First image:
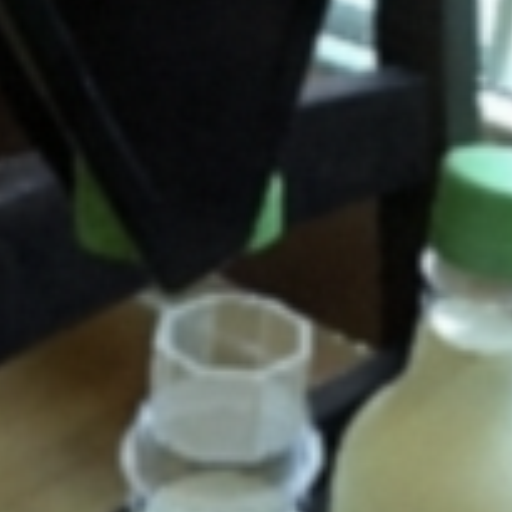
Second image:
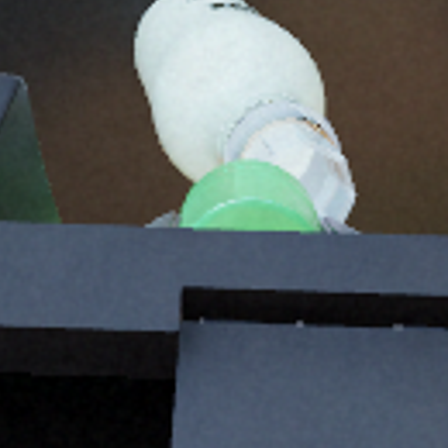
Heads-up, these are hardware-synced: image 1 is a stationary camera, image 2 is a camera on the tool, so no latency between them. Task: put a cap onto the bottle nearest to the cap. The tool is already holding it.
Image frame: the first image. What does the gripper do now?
Swing the cap's back end 5.7° right and 8.8° to the near side, pivoting on its leading end. Shift the cap 7.9 mm right and 10.9 mm to the near side. Then slide it straight on.
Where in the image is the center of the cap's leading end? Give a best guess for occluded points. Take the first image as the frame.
[181, 230]
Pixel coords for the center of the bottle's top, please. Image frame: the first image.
[236, 333]
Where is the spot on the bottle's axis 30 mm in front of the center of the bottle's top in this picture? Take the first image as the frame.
[257, 117]
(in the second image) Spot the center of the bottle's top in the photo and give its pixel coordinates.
[305, 193]
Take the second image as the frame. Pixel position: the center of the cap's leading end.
[248, 229]
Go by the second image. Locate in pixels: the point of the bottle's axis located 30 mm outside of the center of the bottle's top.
[357, 262]
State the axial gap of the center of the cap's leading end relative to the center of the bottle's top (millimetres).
8.7 mm
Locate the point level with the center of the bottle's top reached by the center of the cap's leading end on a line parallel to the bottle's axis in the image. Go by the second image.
[239, 211]
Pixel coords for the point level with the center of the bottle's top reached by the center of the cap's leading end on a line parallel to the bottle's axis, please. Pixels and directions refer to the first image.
[177, 288]
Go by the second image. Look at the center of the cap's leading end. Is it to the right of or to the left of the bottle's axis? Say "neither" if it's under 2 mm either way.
left
